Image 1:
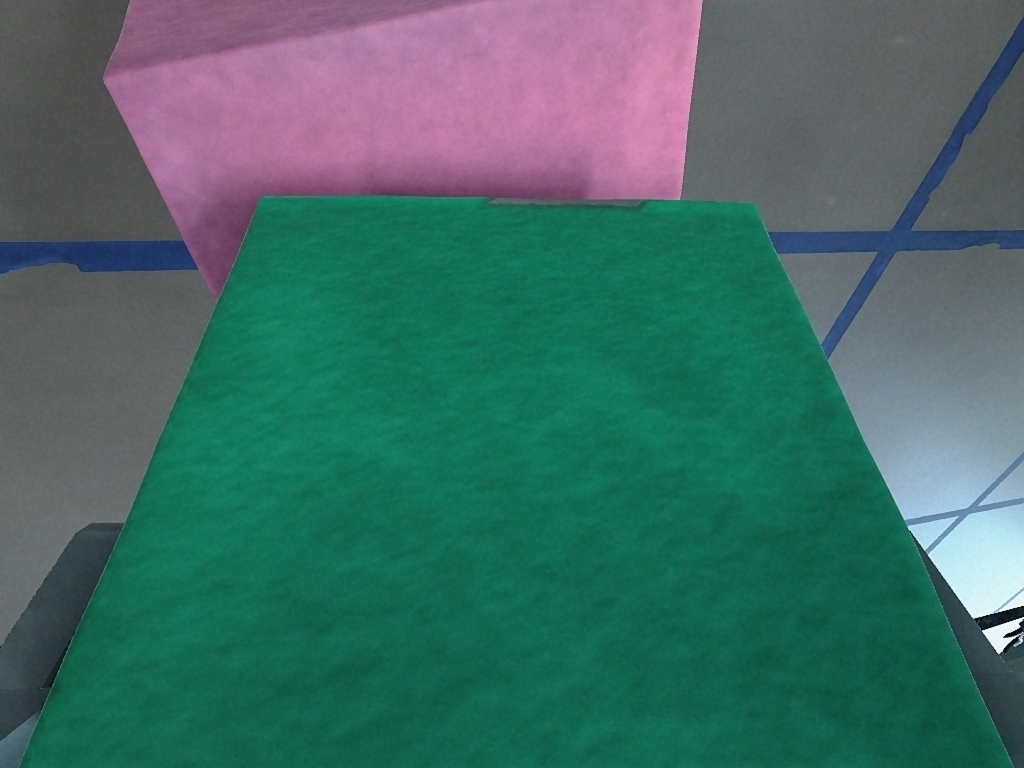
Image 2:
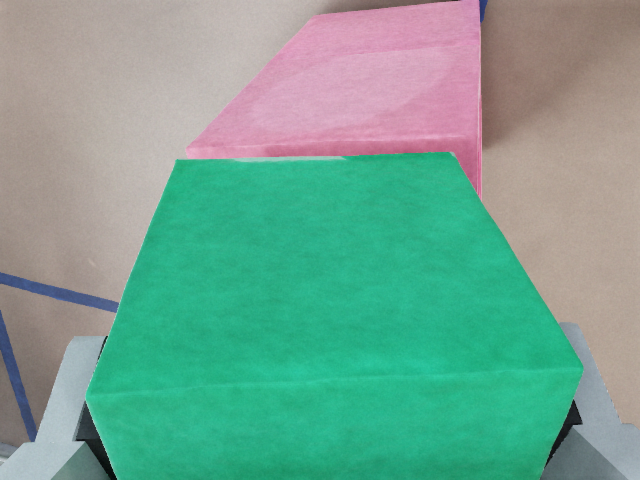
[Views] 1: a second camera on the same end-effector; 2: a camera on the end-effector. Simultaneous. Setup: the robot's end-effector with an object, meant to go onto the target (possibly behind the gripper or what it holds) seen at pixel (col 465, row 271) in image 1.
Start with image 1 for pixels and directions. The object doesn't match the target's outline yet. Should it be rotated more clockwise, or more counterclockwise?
It should be rotated more counterclockwise.
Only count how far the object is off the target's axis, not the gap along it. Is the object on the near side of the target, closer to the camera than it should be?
No
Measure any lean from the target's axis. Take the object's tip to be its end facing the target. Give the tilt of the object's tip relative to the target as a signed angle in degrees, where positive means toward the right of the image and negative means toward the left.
+13.6°
